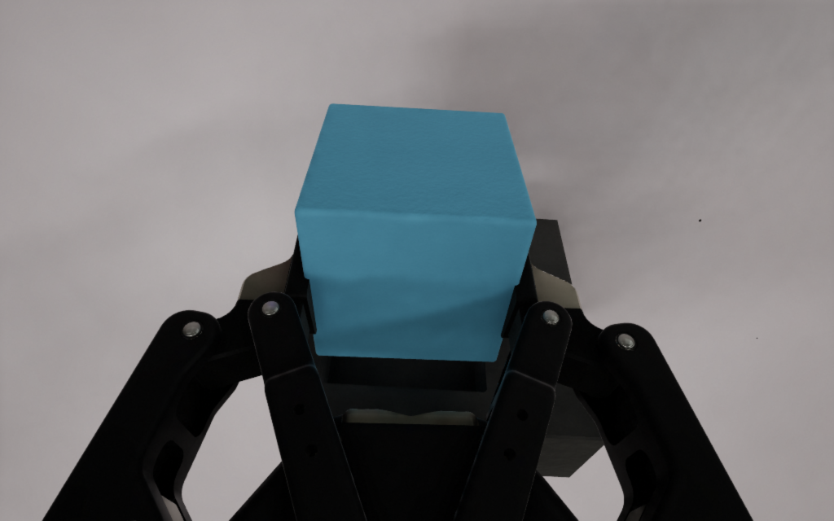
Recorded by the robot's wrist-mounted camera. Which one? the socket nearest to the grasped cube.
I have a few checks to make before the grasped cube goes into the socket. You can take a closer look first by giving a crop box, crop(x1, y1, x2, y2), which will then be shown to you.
crop(250, 110, 630, 490)
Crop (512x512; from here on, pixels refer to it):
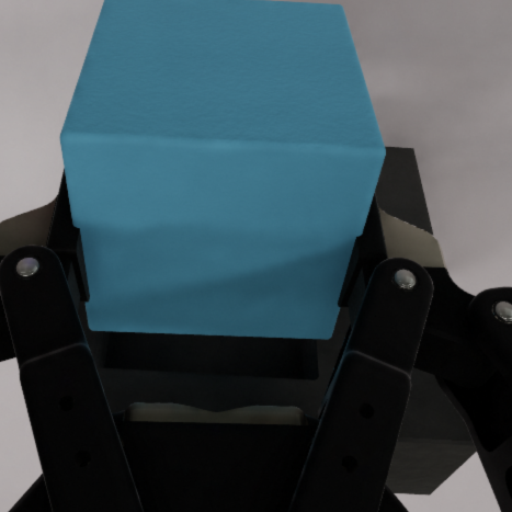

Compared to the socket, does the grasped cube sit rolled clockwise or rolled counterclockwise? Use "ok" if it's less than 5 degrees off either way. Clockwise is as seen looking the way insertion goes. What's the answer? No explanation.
ok

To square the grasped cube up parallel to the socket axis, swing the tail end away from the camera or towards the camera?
Towards

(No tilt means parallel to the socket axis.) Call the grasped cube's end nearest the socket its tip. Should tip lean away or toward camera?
away

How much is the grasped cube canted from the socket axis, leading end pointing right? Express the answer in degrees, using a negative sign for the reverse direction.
1

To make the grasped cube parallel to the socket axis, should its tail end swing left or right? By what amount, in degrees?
Right, 1 degree

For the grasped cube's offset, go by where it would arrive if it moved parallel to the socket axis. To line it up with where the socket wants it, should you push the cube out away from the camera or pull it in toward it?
Push out

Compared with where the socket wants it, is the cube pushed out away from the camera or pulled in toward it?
Pulled in

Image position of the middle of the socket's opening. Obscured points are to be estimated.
(210, 276)

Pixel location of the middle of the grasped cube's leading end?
(213, 247)

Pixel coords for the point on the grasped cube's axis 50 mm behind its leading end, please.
(222, 96)

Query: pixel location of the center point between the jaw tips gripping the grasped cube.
(218, 140)

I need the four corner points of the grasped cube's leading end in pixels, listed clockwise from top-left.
(119, 172), (308, 181), (331, 342), (88, 333)

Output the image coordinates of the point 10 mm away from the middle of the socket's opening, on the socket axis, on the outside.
(212, 258)

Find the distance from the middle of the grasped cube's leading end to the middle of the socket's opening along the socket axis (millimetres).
20.4 mm

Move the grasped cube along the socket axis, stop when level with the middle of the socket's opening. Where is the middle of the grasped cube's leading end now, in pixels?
(210, 286)
